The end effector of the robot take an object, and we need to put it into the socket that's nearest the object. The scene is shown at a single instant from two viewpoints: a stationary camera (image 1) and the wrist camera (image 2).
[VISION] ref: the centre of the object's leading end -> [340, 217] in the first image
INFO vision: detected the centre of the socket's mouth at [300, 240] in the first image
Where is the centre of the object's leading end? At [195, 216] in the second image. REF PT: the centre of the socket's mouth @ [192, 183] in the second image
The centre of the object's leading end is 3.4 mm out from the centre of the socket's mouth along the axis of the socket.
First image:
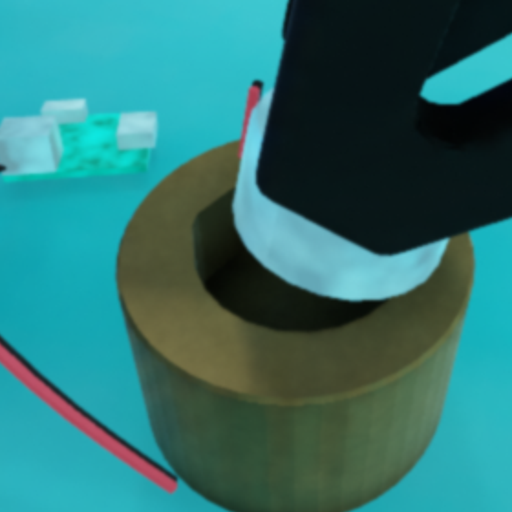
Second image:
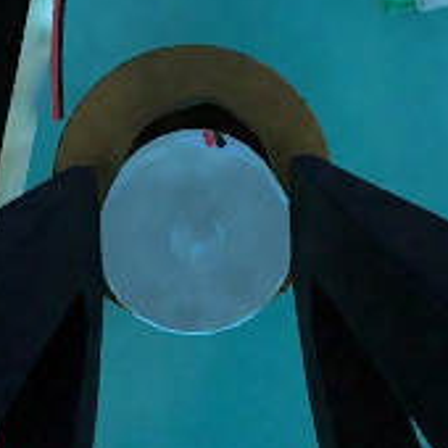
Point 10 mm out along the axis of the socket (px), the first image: [301, 175]
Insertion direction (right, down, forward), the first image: [-0.08, 0.77, 0.63]
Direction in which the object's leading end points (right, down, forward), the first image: [-0.26, 0.80, 0.55]
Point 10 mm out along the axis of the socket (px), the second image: [186, 185]
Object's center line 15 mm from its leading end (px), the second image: [198, 249]
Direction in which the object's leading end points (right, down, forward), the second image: [-0.08, -0.09, 0.99]
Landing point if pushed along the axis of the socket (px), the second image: [196, 214]
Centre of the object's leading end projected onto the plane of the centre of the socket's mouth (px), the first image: [339, 238]
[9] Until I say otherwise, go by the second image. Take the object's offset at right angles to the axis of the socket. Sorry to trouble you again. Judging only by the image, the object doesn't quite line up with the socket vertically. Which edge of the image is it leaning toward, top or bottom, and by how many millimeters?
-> Bottom, 4.4 mm
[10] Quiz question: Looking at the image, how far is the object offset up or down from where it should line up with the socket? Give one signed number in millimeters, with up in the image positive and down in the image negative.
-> -4.4 mm
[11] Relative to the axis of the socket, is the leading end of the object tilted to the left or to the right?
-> Left
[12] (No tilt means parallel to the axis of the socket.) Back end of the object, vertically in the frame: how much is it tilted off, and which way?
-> 10°, down
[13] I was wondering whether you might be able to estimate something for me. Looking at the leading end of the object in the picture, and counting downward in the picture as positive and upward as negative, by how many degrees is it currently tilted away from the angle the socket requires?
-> -10°
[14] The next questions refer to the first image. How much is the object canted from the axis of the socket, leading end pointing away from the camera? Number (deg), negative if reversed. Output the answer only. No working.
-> -4
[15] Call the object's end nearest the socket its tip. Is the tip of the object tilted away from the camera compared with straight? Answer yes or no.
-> no
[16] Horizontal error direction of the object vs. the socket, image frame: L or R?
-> R
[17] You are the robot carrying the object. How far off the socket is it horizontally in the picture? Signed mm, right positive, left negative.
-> +4.4 mm
